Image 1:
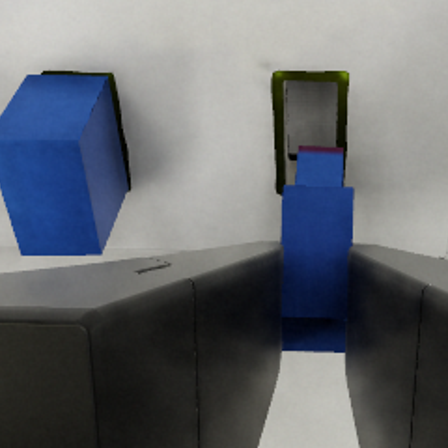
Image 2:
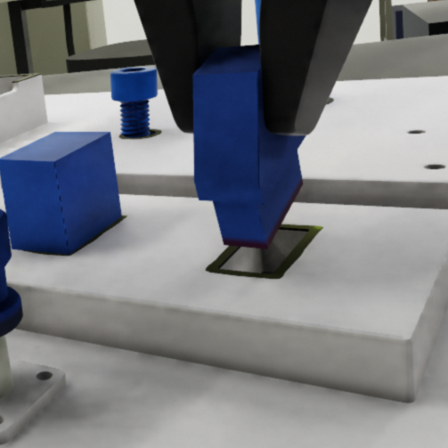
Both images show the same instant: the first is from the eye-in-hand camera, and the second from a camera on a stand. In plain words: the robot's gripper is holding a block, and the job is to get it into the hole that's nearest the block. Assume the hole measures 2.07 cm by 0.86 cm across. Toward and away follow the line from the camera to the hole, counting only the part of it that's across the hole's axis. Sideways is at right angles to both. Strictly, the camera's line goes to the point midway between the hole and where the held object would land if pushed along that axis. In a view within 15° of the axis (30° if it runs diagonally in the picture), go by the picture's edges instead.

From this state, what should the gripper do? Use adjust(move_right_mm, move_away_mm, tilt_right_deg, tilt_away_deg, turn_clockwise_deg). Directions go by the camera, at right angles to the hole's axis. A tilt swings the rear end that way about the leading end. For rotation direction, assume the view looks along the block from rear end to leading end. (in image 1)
adjust(-1.9, -4.1, 0, -15, -1)
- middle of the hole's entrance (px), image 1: (310, 137)
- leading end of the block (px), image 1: (319, 186)
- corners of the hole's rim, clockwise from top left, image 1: (282, 80), (338, 81), (335, 190), (284, 189)
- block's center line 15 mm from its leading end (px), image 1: (315, 266)
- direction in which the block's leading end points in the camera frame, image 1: [0.02, -0.79, 0.61]
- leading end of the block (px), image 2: (264, 214)
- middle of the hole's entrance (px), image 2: (265, 248)
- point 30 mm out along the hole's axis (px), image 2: (250, 66)
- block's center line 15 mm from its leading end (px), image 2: (247, 129)
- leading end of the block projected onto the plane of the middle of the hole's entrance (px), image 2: (267, 258)
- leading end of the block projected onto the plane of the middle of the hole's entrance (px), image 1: (320, 159)
